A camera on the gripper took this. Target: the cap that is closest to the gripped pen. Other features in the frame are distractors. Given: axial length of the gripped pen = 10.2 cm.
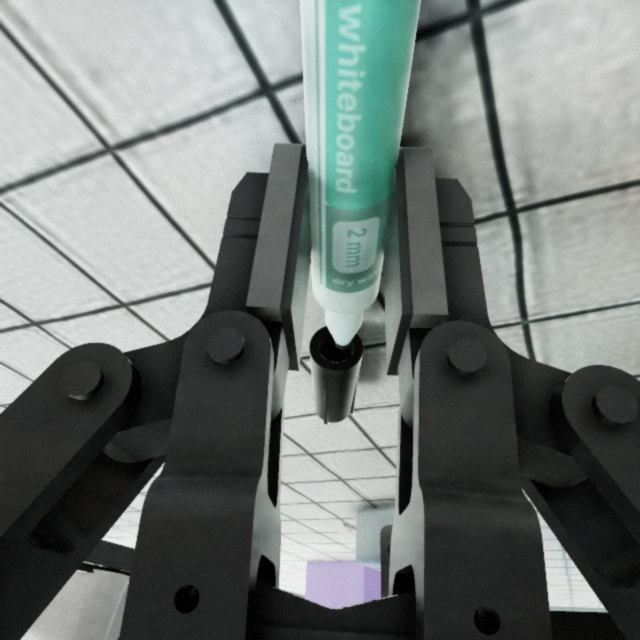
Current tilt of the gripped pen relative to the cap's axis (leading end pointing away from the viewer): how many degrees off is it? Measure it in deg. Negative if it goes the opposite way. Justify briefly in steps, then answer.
If it were straight, the gripped pen would be seen about 31° from end-on
It's seen about 30° from end-on
Its tail end leans 31 - 30 = 1° toward the viewer, so its leading end points away from the viewer
So: 1
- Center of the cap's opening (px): [336, 346]
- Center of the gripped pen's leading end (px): [342, 343]
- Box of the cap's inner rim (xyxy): [318, 331, 353, 361]
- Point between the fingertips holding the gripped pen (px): [349, 207]
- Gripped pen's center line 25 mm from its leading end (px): [345, 293]
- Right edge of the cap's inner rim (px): [353, 347]
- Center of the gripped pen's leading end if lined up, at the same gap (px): [336, 342]
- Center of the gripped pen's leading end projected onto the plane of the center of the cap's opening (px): [342, 347]
